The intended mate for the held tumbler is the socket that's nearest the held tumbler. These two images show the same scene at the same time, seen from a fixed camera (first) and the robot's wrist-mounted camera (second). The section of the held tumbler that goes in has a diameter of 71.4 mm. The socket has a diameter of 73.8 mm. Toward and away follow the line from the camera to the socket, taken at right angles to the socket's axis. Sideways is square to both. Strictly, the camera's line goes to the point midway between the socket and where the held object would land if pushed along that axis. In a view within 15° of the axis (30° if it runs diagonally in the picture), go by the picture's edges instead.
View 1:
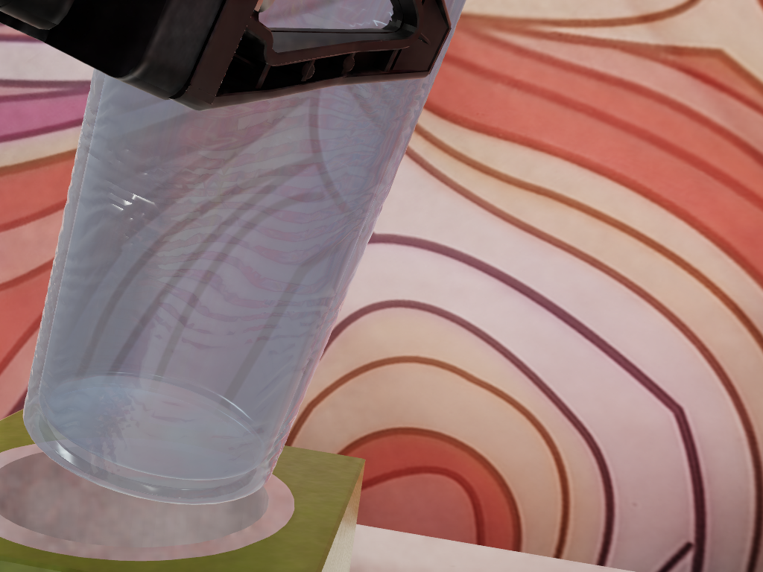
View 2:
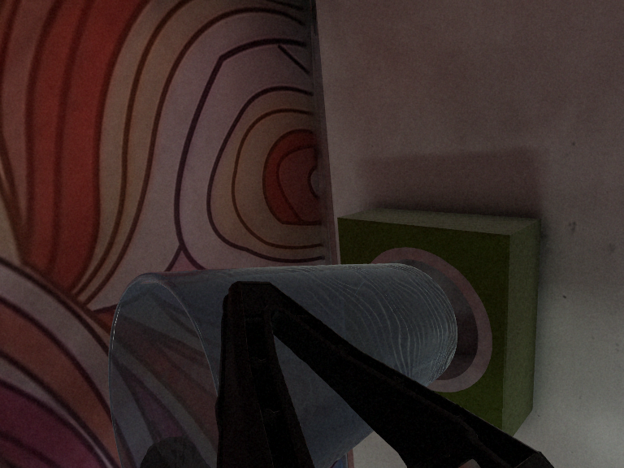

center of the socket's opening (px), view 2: [416, 319]
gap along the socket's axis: 14 mm
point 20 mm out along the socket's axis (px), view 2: [395, 332]
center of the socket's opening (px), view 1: [132, 488]
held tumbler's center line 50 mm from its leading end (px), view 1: [204, 268]
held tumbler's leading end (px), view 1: [152, 439]
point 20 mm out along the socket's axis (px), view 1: [140, 417]
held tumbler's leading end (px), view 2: [399, 322]

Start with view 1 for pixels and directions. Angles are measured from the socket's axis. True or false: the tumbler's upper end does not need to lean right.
true

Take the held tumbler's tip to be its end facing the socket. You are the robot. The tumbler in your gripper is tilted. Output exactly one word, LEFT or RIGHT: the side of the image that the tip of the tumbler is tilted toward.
LEFT
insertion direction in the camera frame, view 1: [-0.14, 0.98, 0.12]
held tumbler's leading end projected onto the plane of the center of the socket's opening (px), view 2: [414, 313]
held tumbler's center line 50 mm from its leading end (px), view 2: [344, 342]
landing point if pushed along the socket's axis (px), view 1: [146, 489]

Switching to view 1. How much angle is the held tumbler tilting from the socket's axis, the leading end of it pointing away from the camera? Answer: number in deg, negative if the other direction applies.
8

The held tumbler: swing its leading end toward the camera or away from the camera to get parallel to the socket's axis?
toward

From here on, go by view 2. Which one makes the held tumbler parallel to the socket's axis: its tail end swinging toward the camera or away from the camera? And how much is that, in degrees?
away, 11 deg

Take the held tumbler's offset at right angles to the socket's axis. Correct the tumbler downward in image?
Yes

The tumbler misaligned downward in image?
No
